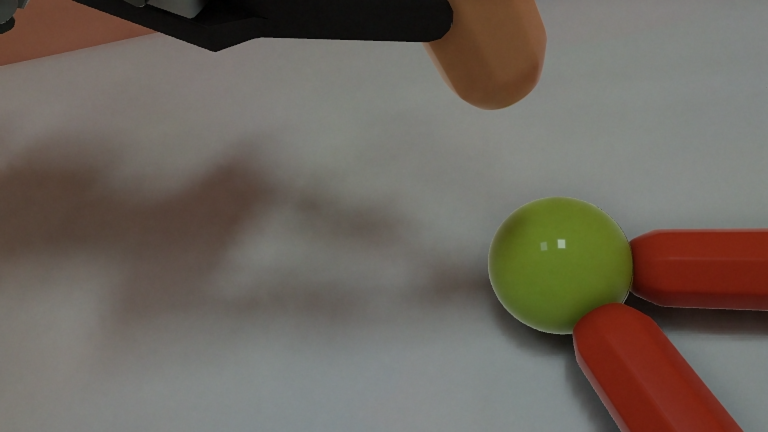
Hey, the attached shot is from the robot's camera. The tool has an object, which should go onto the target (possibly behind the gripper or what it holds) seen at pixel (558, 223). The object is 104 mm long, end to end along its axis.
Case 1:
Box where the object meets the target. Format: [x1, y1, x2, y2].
[370, 0, 660, 290]
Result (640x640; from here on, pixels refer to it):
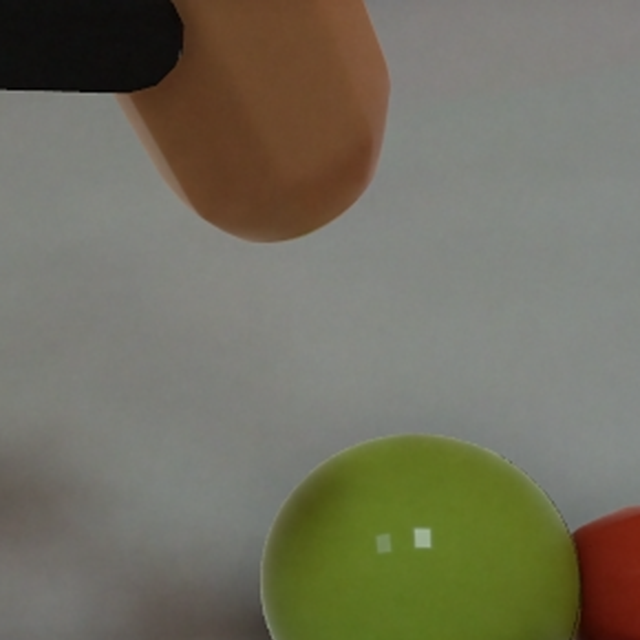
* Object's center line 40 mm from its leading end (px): [235, 54]
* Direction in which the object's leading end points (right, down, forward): [0.52, 0.59, 0.62]
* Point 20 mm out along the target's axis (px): [417, 357]
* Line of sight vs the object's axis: 45°
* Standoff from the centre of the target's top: 10.7 mm
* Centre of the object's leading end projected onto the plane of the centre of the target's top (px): [398, 462]
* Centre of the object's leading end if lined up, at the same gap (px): [416, 425]
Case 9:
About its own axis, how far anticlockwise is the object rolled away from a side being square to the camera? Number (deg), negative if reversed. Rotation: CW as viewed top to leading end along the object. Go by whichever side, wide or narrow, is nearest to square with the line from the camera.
15
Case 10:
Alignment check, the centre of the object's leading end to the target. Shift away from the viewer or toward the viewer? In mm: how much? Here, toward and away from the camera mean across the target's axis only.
Toward, 4.1 mm
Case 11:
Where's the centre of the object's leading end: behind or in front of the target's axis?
Behind
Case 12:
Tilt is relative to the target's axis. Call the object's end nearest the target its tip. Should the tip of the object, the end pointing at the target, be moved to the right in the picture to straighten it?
No
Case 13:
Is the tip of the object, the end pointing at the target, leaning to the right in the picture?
Yes
